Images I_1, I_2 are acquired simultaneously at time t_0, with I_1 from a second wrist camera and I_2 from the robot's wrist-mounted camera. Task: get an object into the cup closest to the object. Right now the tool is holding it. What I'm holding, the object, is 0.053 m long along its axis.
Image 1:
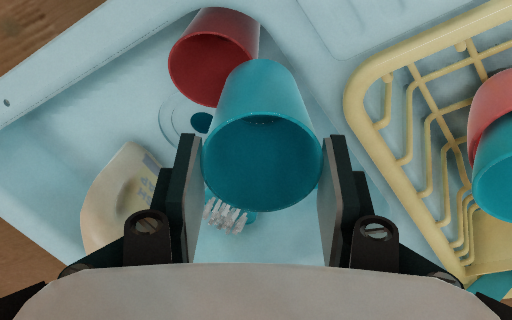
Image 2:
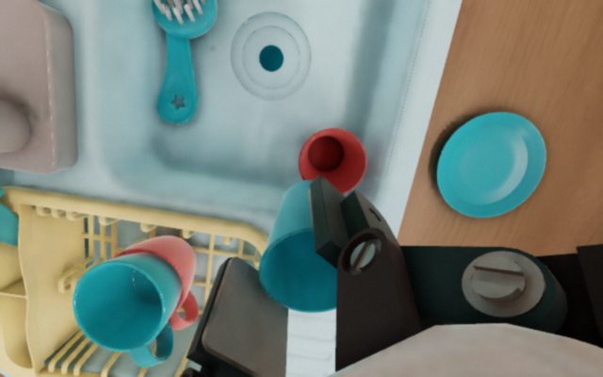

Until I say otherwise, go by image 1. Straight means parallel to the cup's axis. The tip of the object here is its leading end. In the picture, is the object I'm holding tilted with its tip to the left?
Yes

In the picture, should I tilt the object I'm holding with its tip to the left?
No

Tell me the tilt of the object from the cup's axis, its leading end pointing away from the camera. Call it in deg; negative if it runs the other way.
10.6

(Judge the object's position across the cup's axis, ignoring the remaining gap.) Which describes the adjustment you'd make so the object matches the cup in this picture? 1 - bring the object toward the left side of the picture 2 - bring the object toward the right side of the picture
1

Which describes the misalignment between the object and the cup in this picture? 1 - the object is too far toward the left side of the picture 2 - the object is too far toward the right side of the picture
2

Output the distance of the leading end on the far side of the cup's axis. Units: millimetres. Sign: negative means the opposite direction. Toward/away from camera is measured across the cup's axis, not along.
-10.6

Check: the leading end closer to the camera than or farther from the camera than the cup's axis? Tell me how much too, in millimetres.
Closer, 10.6 mm
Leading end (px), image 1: x=260, y=92
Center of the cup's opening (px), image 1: x=211, y=72
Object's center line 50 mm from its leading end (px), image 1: x=261, y=160
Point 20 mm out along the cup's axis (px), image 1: x=202, y=98
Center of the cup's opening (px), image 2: x=332, y=163
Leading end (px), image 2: x=309, y=205
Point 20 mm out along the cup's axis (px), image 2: x=336, y=168
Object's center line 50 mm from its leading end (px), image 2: x=313, y=268
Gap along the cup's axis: 18.2 mm
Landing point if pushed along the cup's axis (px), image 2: x=308, y=196
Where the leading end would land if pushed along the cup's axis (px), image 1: x=265, y=68
